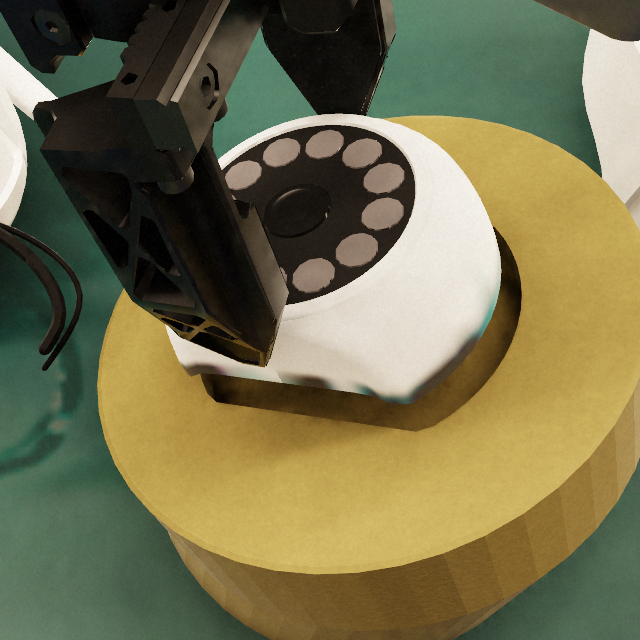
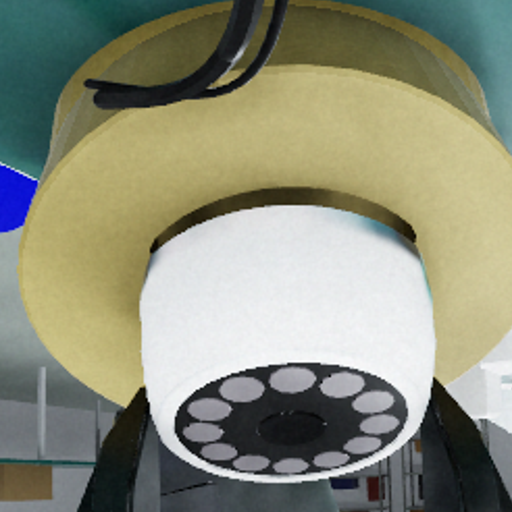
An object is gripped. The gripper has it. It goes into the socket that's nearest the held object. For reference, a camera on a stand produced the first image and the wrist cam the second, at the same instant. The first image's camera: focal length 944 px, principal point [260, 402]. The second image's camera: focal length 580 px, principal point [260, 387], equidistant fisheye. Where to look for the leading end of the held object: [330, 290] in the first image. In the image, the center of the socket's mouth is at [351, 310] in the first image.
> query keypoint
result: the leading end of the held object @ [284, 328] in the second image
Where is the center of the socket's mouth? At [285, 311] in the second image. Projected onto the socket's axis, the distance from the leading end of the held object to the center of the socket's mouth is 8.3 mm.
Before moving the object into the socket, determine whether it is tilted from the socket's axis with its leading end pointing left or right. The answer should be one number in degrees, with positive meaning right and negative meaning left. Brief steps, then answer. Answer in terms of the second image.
Leading end at [284, 328]
20 mm back along its center line: [289, 395]
If it were straight, that would be at [290, 395]
The difference has a component of 1.2 px left
At about 4.28 px/mm, that's 1.2 / 4.28 = 0.3 mm
Its rear end leans asin(0.3 / 20) = 1° that way, so its leading end points right
Final answer: 1
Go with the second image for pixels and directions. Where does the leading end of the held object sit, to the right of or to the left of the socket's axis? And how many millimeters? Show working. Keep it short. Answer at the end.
Leading end at [284, 328], socket at [285, 311]
Gap along the axis ≈ 8.3 mm
Pushed straight in, it lands at [282, 303]
Its miss has a component of 1.9 px left
Scale that way ≈ 3.79 px/mm
Offset = 1.9 / 3.79 = 0.5 mm
Final answer: Left, 0.5 mm
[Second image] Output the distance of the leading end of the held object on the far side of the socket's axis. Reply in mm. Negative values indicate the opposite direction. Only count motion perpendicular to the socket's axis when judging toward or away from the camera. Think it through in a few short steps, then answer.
The second image: leading end at [284, 328], socket at [285, 311]
The first image: leading end at [330, 290], socket at [351, 310]
Let g be the gap along the axis, d the offset away from the second image's camera, and s the offset to the right in the second image
s ≈ -0.5 mm
In the second image it looks 4.4 mm out along the axis: 0.77 g + 0.64 d = 4.4
In the first image it looks 6.3 mm out along the axis: 0.66 g - 0.39 d + 0.64 s = 6.3
Solving: g = 8.2 mm, d = -3.0 mm
Final answer: -3.0
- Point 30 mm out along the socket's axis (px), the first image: [318, 229]
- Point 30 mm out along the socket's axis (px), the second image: [293, 407]
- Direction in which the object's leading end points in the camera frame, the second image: [-0.03, -0.84, 0.54]
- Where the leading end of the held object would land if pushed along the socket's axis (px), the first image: [339, 311]
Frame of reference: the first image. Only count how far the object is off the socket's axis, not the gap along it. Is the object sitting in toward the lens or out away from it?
out
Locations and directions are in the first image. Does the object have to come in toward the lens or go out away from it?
in
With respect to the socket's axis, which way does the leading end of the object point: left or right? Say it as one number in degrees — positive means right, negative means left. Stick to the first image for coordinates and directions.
0
